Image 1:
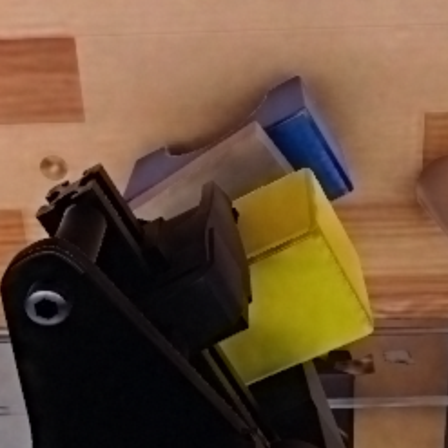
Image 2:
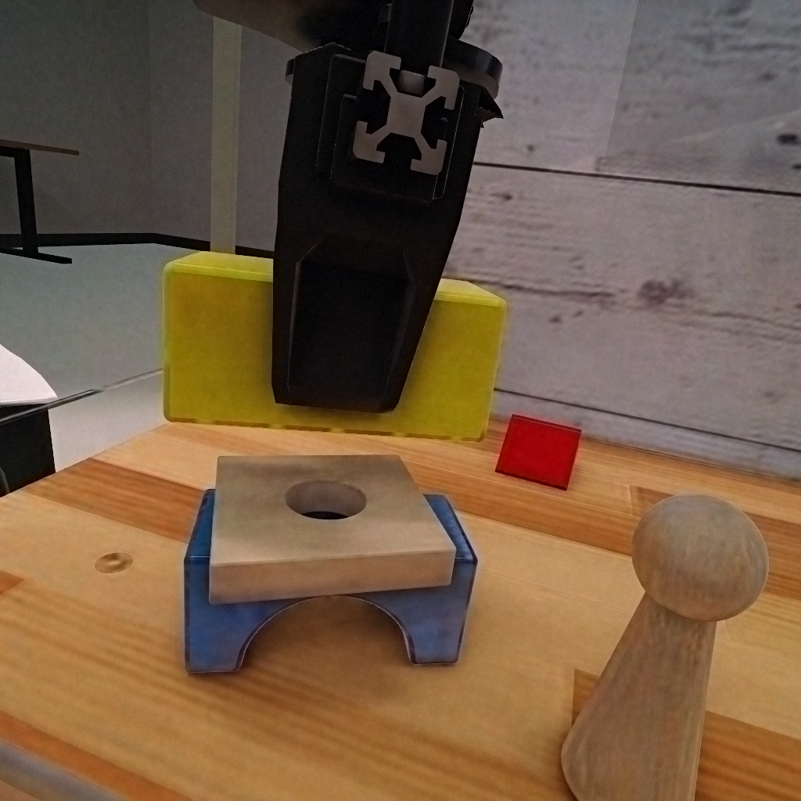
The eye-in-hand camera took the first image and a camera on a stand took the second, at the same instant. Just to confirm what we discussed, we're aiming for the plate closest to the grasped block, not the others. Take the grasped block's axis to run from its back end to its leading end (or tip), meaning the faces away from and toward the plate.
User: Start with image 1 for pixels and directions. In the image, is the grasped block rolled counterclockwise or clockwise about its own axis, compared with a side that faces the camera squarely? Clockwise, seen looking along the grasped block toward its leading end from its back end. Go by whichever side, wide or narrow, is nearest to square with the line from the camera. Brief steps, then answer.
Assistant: Across its leading end, its midline runs from [118, 309] to [334, 210]
Square to the camera, that would run from [100, 251] to [346, 271]
So it's rolled about 33° counterclockwise
Final answer: counterclockwise
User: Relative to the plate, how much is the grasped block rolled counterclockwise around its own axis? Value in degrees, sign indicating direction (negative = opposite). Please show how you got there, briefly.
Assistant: Across its leading end, its midline runs from [118, 309] to [334, 210]
Matched to the plate, that would run from [128, 321] to [326, 197]
So it's rolled about 8° clockwise
Final answer: -8
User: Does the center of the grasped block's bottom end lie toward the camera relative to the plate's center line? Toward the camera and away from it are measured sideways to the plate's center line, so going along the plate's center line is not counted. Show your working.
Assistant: Image 1: leading end at [223, 261], plate at [234, 234]
Image 2: leading end at [330, 410], plate at [324, 496]
Let g be the gap along the axis, d the offset away from image 1's camera, and s the offset to the right in image 1
s ≈ -2.2 mm
In image 1 it looks 6.6 mm out along the axis: 0.53 g + 0.85 d + 0.01 s = 6.6
In image 2 it looks 17.9 mm out along the axis: 0.88 g - 0.42 d - 0.24 s = 17.9
Solving: g = 18.1 mm, d = -3.5 mm
Final answer: yes
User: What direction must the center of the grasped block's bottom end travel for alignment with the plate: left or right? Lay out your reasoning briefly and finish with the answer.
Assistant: Leading end at [223, 261], plate at [234, 234]
Gap along the axis ≈ 18.1 mm
Pushed straight on, it lands at [227, 222]
Its miss has a component of 8.3 px left
Scale that way ≈ 3.67 px/mm
Offset = 8.3 / 3.67 = 2.3 mm
Final answer: right
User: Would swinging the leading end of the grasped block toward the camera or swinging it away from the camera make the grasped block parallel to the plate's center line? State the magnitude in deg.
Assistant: toward, 1°
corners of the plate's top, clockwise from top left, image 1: [119, 220], [255, 130], [348, 249], [215, 327]
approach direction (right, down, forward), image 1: [0.02, -0.33, 0.94]
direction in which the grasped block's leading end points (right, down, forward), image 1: [0.02, -0.30, 0.95]
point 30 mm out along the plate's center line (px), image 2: [335, 361]
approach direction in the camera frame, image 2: [-0.11, 0.94, 0.32]
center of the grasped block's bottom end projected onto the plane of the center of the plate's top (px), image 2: [324, 487]
